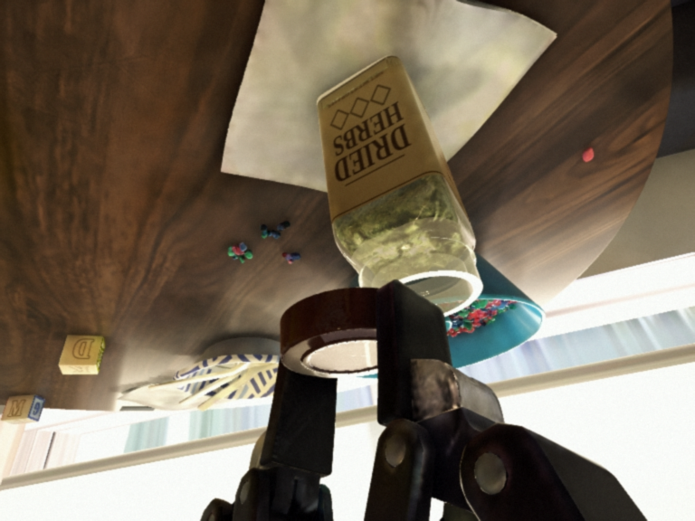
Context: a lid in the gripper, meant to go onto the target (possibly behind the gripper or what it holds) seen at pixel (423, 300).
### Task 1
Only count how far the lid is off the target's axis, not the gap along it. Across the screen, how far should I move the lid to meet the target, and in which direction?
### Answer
25 mm to the right

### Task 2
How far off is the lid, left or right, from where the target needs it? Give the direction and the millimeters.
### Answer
25 mm left

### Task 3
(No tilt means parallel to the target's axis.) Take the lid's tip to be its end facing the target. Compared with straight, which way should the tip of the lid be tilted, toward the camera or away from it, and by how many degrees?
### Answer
Toward the camera, 2°
